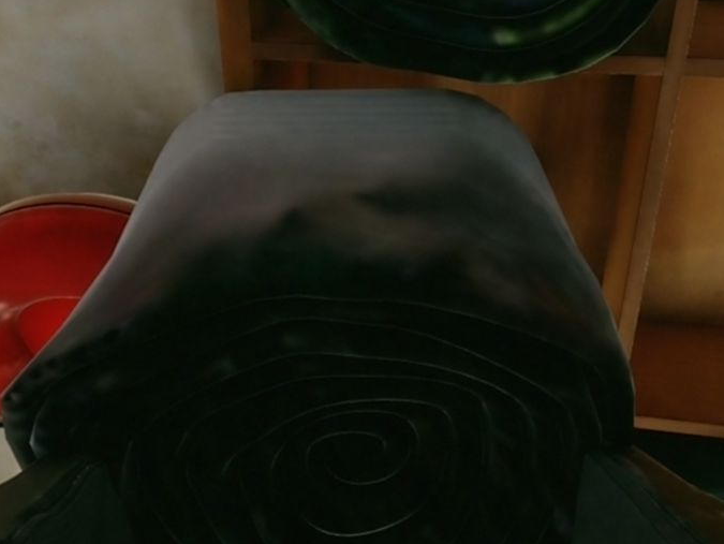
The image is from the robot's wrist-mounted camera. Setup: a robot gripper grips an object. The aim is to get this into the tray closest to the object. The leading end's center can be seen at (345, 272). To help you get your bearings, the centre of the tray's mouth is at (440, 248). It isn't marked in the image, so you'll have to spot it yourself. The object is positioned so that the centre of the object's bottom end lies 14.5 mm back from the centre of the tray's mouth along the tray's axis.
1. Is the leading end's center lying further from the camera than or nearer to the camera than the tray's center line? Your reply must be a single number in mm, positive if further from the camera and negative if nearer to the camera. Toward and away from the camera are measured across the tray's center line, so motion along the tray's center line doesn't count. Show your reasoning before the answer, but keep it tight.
Leading end at (345, 272), tray at (440, 248)
Gap along the axis ≈ 14.5 mm
Pushed straight in, it lands at (358, 241)
Its miss has a component of 20.0 px further from the camera
Scale that way ≈ 3.92 px/mm
Offset = 20.0 / 3.92 = 5.1 mm
=> +5.1
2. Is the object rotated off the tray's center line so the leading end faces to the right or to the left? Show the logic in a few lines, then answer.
Leading end at (345, 272)
50 mm back along its center line: (342, 426)
If it were straight, that would be at (282, 418)
The difference has a component of 59.2 px to the right
At about 5.98 px/mm, that's 59.2 / 5.98 = 9.9 mm
Its tail end leans asin(9.9 / 50) = 11° that way, so its leading end points to the left
=> Left
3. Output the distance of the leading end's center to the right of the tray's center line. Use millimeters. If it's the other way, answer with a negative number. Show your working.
Leading end at (345, 272), tray at (440, 248)
Gap along the axis ≈ 14.5 mm
Pushed straight in, it lands at (358, 241)
Its miss has a component of 80.0 px to the left
Scale that way ≈ 4.46 px/mm
Offset = 80.0 / 4.46 = 17.9 mm
=> -17.9
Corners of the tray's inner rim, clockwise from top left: (251, 57), (668, 74), (604, 413), (274, 374)
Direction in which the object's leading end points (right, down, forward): [0.03, -0.57, 0.82]
